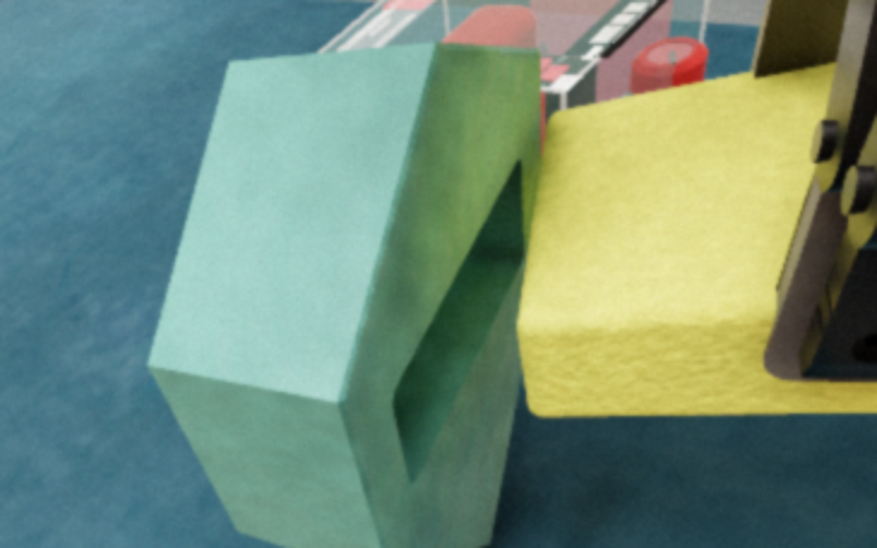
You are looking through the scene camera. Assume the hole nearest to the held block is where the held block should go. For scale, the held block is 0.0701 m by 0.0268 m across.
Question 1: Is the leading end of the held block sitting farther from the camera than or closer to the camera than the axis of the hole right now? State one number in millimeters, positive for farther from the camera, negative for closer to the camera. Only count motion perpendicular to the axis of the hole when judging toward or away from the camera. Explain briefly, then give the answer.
Leading end at (537, 257), hole at (467, 317)
Gap along the axis ≈ 8.2 mm
Pushed straight in, it lands at (498, 254)
Its miss has a component of 18.6 px farther from the camera
Scale that way ≈ 1.36 px/mm
Offset = 18.6 / 1.36 = 13.7 mm
=> 13.7
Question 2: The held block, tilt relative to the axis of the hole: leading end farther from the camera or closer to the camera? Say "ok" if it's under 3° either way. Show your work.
If it were straight, the held block would be seen about 77° from end-on
It's seen about 83° from end-on
Its back end leans 83 - 77 = 6° farther from the camera, so its leading end points closer to the camera
=> Closer
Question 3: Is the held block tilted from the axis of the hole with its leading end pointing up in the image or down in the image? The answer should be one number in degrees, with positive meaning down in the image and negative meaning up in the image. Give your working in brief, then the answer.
Leading end at (537, 257)
30 mm back along its center line: (708, 237)
If it were straight, that would be at (703, 268)
The difference has a component of 32.1 px up in the image
At about 5.54 px/mm, that's 32.1 / 5.54 = 5.8 mm
Its back end leans asin(5.8 / 30) = 11° that way, so its leading end points down in the image
=> 11
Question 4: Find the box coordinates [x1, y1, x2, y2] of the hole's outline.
[390, 152, 524, 490]
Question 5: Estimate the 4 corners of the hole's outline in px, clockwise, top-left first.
(521, 152), (524, 258), (411, 490), (390, 397)
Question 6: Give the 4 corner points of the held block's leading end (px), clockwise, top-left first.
(546, 110), (554, 206), (527, 420), (513, 327)
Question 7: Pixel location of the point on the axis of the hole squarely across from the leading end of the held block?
(508, 322)
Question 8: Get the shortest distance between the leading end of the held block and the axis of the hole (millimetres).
19.2 mm
